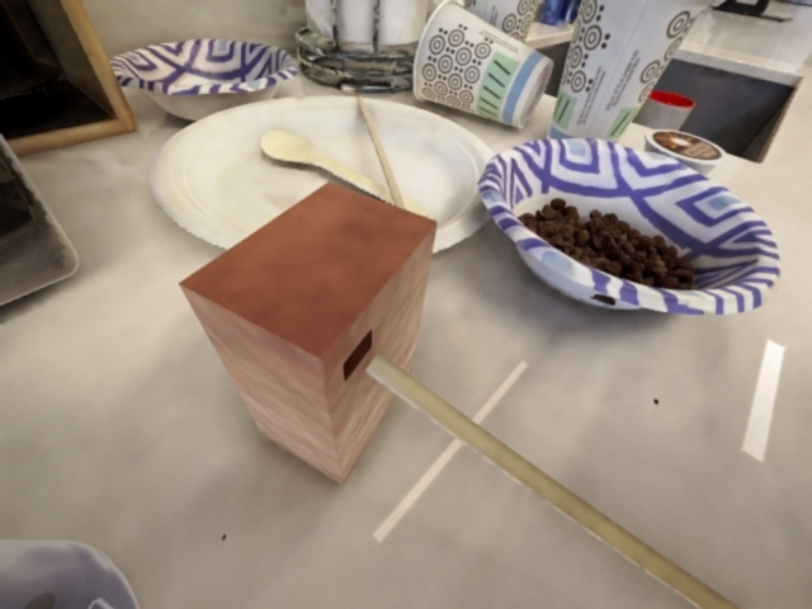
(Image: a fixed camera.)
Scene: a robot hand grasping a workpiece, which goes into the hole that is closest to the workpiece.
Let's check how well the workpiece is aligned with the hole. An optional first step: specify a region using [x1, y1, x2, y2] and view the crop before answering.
[300, 300, 480, 480]
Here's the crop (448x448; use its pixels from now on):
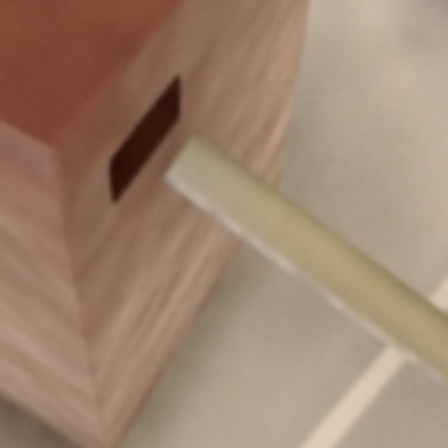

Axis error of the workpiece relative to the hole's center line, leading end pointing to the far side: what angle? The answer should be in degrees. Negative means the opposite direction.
-19.3

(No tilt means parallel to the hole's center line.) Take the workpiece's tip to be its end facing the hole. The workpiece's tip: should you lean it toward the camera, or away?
away

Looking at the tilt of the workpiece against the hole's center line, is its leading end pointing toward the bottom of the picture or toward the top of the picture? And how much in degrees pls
6.5° up

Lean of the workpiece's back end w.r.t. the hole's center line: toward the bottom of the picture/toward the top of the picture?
down

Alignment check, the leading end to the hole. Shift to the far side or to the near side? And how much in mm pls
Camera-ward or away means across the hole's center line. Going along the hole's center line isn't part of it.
0.6 mm to the near side

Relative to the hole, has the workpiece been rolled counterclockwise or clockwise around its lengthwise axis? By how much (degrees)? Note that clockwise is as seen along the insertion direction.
5.9° counterclockwise

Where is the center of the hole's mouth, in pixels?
(146, 138)

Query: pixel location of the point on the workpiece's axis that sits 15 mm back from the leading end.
(313, 243)

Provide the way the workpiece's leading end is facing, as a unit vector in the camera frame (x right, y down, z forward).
[-0.83, -0.56, -0.04]

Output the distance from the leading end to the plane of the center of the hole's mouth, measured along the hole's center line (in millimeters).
3.2

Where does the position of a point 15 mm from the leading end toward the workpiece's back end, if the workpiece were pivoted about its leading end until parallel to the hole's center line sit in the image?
(325, 228)

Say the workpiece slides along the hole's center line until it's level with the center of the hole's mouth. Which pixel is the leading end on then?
(148, 138)

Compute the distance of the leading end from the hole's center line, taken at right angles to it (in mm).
0.6
